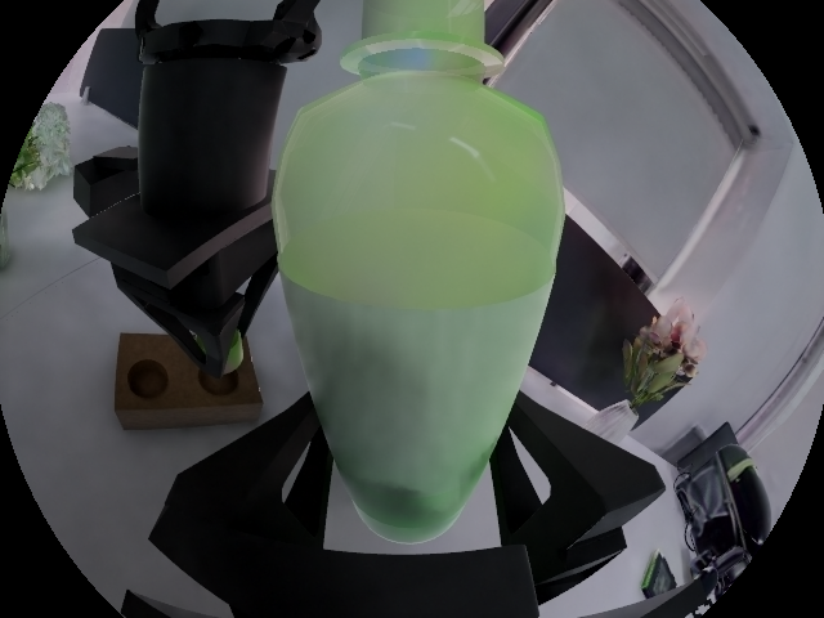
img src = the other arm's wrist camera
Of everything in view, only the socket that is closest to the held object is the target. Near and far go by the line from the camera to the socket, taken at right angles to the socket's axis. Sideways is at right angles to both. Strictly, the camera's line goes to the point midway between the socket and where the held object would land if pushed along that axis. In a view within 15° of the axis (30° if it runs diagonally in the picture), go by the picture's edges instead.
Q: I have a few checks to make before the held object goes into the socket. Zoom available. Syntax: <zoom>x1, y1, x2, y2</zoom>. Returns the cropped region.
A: <zoom>140, 310, 270, 440</zoom>
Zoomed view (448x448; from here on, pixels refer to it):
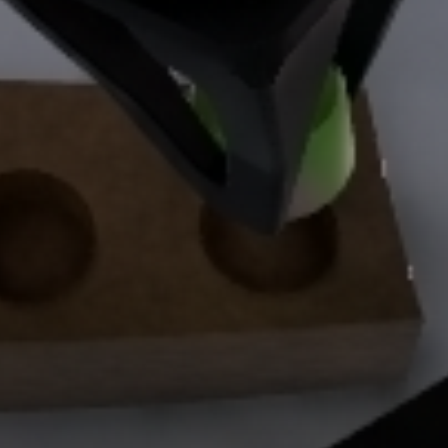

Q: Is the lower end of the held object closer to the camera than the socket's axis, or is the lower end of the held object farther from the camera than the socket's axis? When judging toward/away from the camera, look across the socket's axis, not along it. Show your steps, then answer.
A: Bottom at (276, 155), socket at (269, 229)
Gap along the axis ≈ 28.1 mm
Pushed straight in, it lands at (267, 240)
Its miss has a component of 11.2 px closer to the camera
Scale that way ≈ 4.02 px/mm
Offset = 11.2 / 4.02 = 2.8 mm
So: closer

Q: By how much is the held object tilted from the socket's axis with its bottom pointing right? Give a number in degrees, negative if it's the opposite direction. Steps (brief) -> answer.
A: Bottom at (276, 155)
10 mm back along its center line: (269, 118)
If it were straight, that would be at (281, 120)
The difference has a component of 11.9 px left
At about 5.35 px/mm, that's 11.9 / 5.35 = 2.2 mm
Its rear end leans asin(2.2 / 10) = 13° that way, so its bottom points right
So: 13
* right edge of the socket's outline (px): (339, 241)
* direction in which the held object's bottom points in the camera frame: [-0.33, 0.75, 0.57]
